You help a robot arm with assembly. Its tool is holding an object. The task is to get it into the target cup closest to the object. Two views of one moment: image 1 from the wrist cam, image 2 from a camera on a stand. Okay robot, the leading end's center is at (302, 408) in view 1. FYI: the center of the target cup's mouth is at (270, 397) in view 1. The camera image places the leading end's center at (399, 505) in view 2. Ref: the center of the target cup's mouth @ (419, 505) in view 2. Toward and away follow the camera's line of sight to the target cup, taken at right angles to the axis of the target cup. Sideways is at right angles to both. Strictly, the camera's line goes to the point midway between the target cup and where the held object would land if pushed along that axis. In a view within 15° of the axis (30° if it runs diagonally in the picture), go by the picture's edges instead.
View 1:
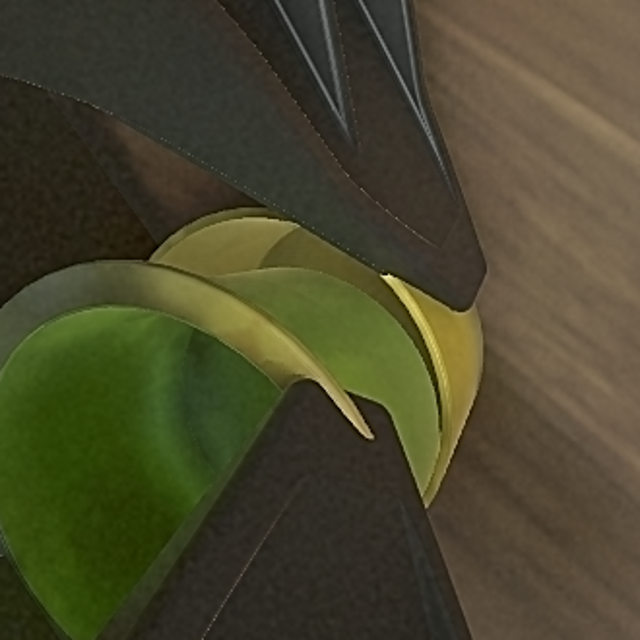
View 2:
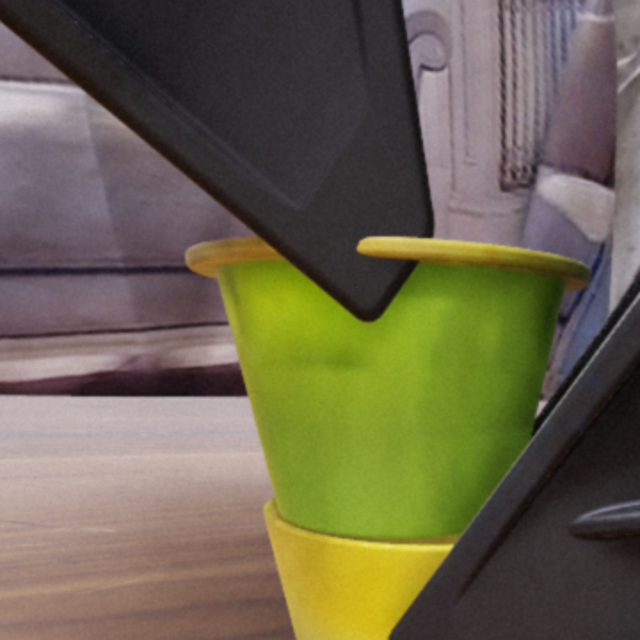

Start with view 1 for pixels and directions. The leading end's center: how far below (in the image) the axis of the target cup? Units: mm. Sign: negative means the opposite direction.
3.7
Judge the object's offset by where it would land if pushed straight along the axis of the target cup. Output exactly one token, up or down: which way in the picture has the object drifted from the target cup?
down
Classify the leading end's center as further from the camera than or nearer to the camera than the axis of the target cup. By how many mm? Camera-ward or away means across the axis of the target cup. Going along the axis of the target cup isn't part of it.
Nearer, 3.7 mm
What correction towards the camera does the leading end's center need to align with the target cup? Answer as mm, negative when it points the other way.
-3.7
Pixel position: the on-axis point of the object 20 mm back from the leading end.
(225, 468)
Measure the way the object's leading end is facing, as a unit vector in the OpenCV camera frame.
[0.52, -0.31, 0.80]
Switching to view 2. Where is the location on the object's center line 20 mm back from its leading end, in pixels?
(397, 379)
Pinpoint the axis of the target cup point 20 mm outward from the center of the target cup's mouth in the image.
(421, 383)
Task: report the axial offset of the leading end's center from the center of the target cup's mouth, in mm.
0.7 mm
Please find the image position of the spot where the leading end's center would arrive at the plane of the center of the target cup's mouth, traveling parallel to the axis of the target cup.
(399, 509)
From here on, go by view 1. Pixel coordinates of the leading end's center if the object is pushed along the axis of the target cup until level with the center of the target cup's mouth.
(304, 406)
